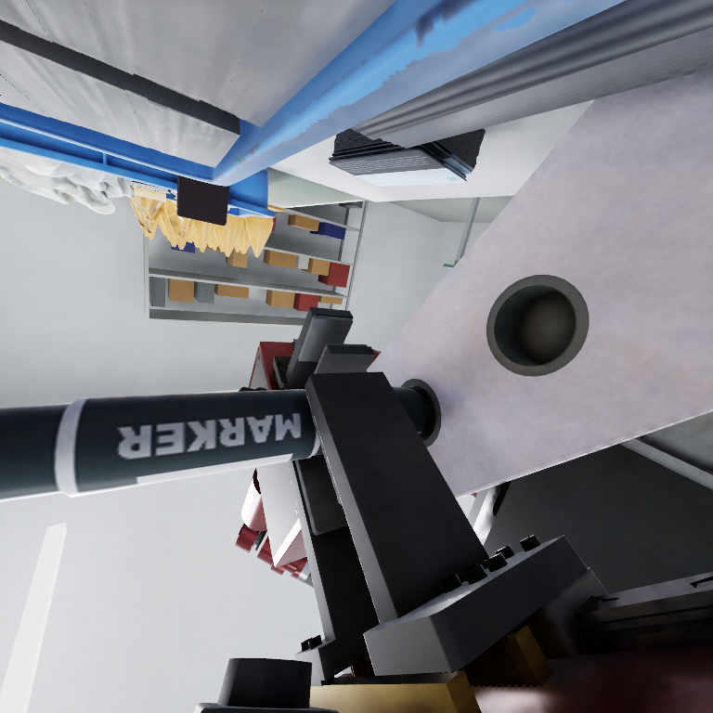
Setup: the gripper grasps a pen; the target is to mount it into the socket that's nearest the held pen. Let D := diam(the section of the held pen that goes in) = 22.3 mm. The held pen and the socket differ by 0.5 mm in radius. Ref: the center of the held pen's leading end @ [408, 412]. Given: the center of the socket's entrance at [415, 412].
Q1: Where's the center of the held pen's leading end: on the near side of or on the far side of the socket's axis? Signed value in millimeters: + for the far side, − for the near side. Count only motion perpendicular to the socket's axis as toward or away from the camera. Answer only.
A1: 2
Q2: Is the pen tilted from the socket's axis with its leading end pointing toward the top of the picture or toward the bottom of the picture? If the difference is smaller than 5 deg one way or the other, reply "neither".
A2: neither
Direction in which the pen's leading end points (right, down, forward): [0.86, 0.02, 0.52]
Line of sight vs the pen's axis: 50 deg
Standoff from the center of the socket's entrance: 2 mm
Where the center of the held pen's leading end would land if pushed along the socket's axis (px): [412, 412]
